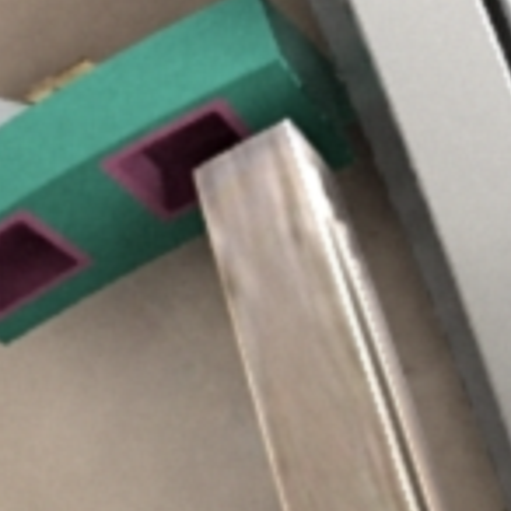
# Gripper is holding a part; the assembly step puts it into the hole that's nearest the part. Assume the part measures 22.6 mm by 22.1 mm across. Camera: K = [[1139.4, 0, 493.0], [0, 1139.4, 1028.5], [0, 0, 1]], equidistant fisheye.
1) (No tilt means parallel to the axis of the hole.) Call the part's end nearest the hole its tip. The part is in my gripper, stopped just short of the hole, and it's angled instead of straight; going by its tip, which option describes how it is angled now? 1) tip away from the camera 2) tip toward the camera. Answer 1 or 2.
1

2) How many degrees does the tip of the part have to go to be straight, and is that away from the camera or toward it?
5°, toward the camera

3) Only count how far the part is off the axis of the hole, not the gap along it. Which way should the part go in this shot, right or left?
It should go left.

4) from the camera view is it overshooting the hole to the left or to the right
to the right

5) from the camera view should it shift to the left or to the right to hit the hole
to the left
